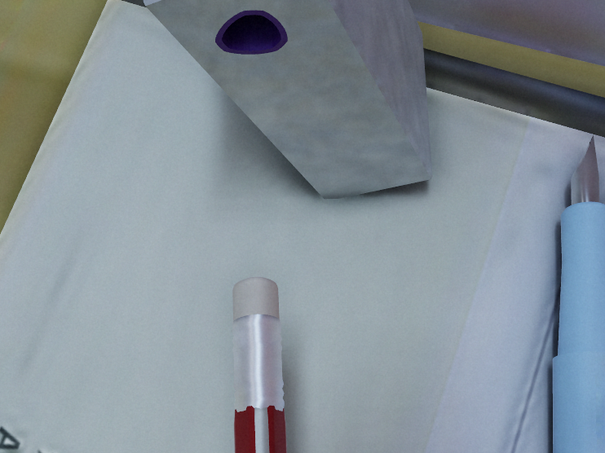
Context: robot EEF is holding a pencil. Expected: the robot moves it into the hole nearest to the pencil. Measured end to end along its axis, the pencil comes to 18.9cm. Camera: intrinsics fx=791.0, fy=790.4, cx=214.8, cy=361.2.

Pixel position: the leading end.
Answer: (255, 282)
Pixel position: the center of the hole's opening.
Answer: (251, 34)
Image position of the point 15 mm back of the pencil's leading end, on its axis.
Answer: (258, 382)
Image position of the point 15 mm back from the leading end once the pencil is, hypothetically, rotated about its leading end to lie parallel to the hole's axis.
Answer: (257, 382)
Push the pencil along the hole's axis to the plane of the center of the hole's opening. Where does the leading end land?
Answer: (251, 70)
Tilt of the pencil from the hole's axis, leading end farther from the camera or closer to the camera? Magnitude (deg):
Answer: 1° closer
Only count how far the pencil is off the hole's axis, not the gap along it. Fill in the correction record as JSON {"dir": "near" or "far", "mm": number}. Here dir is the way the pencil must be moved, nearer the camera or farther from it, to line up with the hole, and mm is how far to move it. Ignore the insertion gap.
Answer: {"dir": "near", "mm": 8.9}
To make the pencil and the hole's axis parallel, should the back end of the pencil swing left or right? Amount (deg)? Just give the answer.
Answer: 1° left
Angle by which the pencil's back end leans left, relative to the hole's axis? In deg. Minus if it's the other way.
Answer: -1
